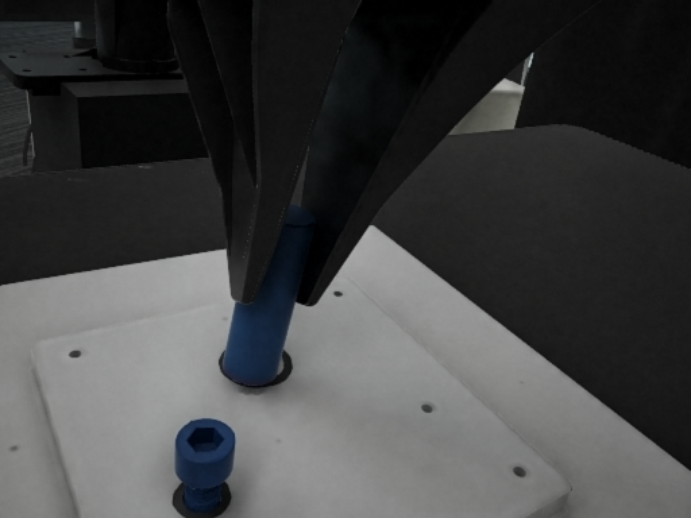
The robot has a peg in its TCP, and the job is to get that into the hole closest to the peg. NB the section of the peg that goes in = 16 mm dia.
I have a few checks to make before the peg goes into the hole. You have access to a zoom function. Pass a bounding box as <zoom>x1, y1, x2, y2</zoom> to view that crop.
<zoom>90, 150, 410, 470</zoom>
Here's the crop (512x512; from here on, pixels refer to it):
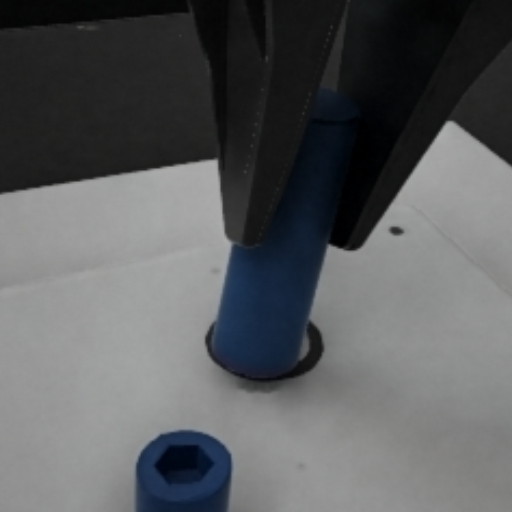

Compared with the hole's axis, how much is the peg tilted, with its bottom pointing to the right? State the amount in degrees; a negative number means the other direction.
-6

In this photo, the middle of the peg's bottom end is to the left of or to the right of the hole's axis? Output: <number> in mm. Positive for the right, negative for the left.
-1.5

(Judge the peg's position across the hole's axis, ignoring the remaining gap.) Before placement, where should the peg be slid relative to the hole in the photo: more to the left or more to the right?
It should be slid more to the right.

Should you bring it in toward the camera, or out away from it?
Out away from it

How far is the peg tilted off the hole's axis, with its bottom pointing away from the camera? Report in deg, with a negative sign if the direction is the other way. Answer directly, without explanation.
-5

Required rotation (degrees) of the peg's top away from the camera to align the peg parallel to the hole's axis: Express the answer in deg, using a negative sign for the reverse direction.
-5
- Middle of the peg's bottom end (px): (255, 351)
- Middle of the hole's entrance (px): (264, 340)
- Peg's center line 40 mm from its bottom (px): (300, 155)
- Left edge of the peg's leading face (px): (210, 344)
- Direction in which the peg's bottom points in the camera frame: [-0.25, 0.88, 0.39]
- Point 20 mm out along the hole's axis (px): (273, 253)
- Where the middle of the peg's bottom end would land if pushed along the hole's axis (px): (254, 360)
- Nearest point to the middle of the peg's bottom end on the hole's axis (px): (265, 332)
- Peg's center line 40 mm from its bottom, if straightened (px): (272, 160)
